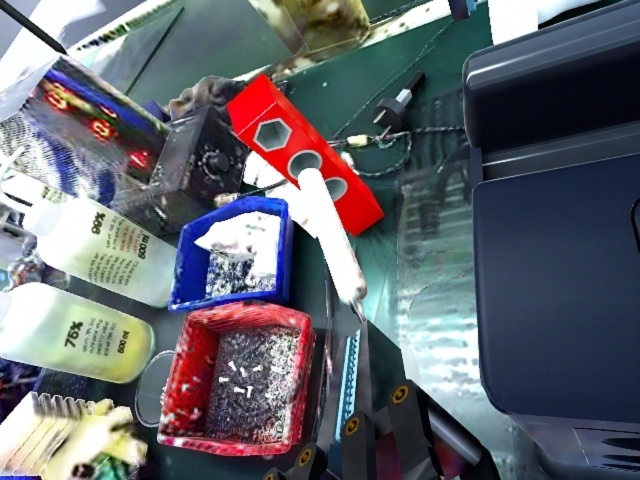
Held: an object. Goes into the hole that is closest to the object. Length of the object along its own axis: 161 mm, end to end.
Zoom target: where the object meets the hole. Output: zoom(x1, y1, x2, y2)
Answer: zoom(230, 130, 370, 270)
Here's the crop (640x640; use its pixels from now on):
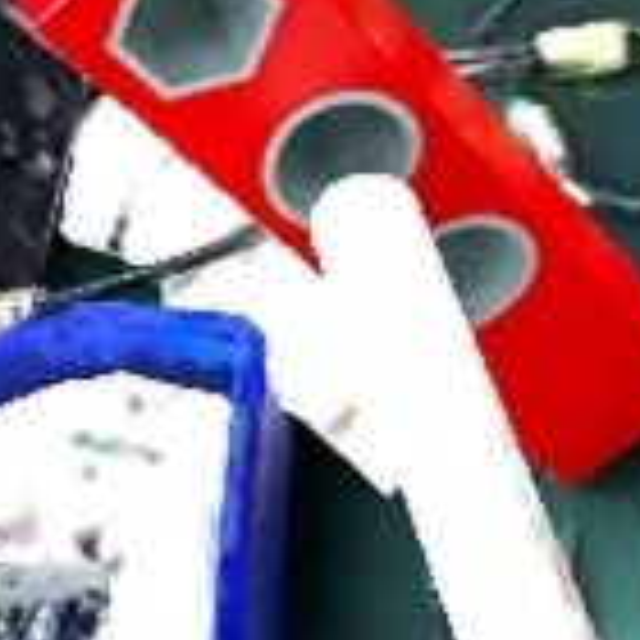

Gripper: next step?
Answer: Move the object 2.8 mm farther from the camera. Then slide it straight in.
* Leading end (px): (358, 207)
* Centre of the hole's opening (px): (341, 162)
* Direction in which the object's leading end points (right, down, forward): [-0.27, -0.72, 0.64]
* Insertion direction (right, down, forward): [-0.30, -0.72, 0.62]
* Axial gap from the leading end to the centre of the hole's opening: 14.2 mm
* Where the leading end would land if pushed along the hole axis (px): (333, 151)
